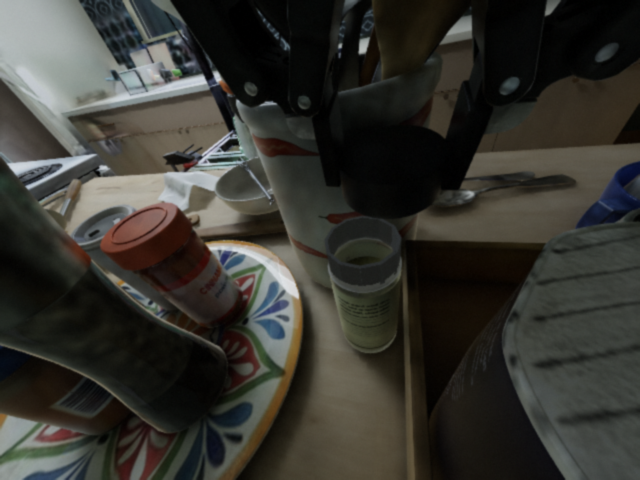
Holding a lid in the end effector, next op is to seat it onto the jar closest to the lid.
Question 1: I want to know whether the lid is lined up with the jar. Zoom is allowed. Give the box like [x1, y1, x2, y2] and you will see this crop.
[310, 120, 510, 320]
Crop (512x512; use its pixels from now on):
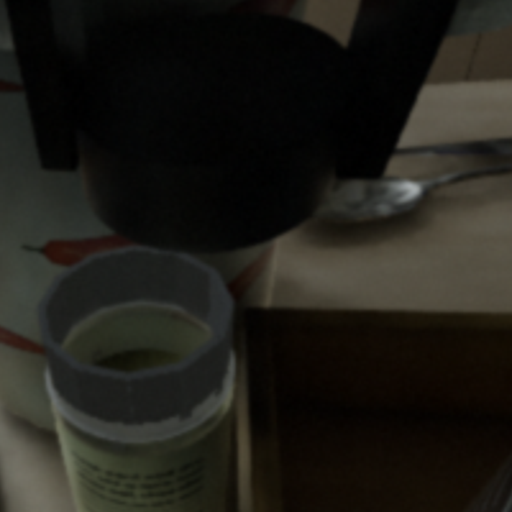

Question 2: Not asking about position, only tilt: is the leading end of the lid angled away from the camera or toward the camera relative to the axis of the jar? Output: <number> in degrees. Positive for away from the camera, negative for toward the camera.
8

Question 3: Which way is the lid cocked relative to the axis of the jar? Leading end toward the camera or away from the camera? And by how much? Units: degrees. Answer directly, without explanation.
8° away

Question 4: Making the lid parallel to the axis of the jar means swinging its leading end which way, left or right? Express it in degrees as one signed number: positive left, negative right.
0

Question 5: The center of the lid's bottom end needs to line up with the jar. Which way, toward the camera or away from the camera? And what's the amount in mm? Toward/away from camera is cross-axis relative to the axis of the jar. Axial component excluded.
12 mm toward

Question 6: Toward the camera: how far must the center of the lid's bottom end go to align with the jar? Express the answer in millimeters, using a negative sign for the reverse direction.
12

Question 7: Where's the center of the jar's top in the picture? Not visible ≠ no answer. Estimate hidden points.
(130,303)

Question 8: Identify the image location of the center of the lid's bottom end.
(203,166)

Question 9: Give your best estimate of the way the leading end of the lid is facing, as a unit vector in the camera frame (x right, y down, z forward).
[0.20, 0.62, 0.76]

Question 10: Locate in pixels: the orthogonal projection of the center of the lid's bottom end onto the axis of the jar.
(121,204)

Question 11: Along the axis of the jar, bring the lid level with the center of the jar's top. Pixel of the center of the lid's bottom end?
(201,267)
